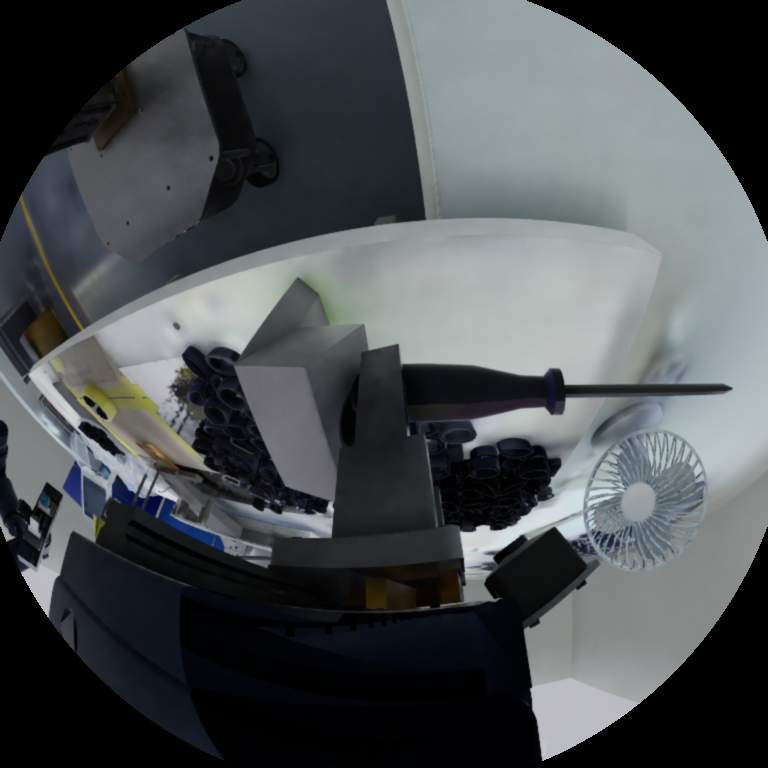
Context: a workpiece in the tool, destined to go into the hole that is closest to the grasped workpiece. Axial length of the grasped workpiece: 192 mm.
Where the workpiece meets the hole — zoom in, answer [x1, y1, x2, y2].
[230, 210, 540, 520]
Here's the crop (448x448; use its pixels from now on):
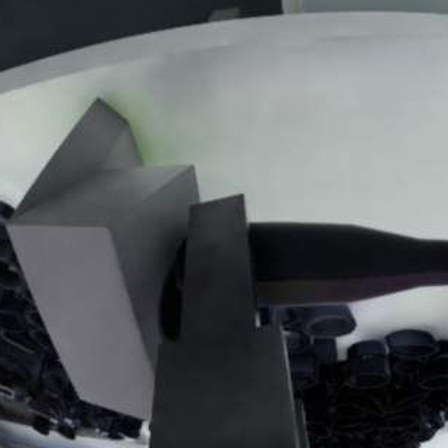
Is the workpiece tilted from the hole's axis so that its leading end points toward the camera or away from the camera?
away
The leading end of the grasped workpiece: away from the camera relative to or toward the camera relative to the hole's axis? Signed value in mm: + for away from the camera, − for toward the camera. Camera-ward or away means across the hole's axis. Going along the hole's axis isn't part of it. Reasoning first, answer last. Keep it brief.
Leading end at (189, 264), hole at (184, 301)
Gap along the axis ≈ 1.3 mm
Pushed straight in, it lands at (186, 264)
Its miss has a component of 2.0 px toward the camera
Scale that way ≈ 1.38 px/mm
Offset = 2.0 / 1.38 = 1.4 mm
Answer: -1.4
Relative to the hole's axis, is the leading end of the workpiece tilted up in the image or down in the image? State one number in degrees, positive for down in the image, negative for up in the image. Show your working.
Leading end at (189, 264)
50 mm back along its center line: (343, 265)
If it were straight, that would be at (343, 275)
The difference has a component of 10.3 px up in the image
At about 3.44 px/mm, that's 10.3 / 3.44 = 3.0 mm
Its tail end leans asin(3.0 / 50) = 3° that way, so its leading end points down in the image
Answer: 3
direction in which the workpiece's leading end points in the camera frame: [-0.92, 0.01, 0.40]
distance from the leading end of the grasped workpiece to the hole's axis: 12.5 mm
